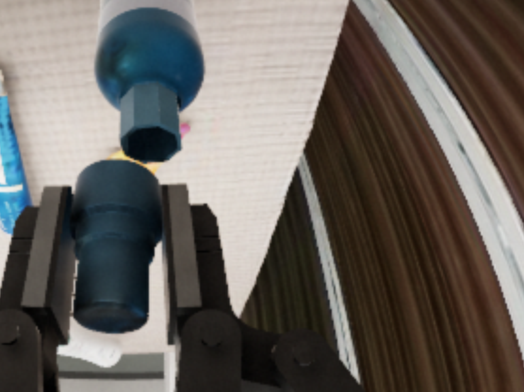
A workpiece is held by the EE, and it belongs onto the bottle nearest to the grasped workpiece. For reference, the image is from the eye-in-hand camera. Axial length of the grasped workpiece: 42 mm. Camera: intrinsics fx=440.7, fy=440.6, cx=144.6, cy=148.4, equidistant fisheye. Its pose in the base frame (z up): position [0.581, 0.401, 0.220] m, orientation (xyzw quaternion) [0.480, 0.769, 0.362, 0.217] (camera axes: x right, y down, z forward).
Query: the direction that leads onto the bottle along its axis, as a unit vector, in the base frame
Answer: [0.00, 0.00, -1.00]
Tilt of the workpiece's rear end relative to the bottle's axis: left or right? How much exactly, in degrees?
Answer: 0 degrees
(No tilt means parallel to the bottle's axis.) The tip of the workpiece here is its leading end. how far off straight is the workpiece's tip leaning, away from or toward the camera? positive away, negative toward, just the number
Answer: +7°
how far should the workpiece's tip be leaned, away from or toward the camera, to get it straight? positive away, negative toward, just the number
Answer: -7°
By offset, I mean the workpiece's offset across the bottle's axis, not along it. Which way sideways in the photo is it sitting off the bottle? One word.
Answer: left
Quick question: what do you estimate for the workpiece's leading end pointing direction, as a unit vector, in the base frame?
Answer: [0.12, 0.05, -0.99]
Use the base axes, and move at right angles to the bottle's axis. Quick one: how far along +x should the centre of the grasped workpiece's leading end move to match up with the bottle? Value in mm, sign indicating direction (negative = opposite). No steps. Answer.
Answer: -9
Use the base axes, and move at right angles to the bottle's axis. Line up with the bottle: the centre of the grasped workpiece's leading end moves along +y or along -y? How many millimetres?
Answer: 6 mm +y
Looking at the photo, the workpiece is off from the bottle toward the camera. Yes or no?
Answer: No
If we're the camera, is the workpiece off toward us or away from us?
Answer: away from us
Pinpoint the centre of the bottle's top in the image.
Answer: (151,144)
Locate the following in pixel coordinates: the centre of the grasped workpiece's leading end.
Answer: (118,187)
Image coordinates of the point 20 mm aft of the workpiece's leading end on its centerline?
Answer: (116,244)
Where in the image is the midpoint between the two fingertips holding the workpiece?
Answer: (116,225)
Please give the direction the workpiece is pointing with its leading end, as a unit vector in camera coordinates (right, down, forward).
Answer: [-0.02, -0.68, 0.74]
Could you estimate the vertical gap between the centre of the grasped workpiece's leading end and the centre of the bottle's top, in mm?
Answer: 12
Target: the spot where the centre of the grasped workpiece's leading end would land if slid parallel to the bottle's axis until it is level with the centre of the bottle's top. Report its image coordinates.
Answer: (119,156)
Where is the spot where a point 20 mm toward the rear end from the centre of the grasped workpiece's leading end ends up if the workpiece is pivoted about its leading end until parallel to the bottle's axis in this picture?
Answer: (116,250)
